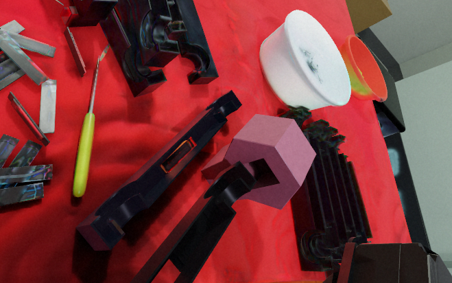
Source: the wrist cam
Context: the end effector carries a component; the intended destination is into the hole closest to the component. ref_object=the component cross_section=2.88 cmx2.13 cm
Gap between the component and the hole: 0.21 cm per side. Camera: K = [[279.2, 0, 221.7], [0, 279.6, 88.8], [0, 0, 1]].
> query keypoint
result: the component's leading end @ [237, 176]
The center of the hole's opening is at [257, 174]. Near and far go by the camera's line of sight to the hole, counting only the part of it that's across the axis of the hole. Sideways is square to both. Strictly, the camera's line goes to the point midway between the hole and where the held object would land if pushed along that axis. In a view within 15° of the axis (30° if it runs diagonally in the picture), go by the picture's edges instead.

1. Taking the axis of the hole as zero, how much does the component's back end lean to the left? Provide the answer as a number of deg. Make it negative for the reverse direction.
-1

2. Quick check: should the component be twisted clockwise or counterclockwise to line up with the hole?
clockwise

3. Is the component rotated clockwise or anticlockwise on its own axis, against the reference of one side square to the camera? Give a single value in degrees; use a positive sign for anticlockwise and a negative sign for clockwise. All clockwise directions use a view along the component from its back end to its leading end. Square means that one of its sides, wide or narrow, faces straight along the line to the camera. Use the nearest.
-16
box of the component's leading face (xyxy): [219, 160, 257, 191]
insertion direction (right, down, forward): [0.52, -0.39, 0.76]
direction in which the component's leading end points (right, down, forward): [0.51, -0.40, 0.76]
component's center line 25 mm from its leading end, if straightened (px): [222, 196]
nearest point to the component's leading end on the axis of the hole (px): [249, 185]
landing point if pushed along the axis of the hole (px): [245, 166]
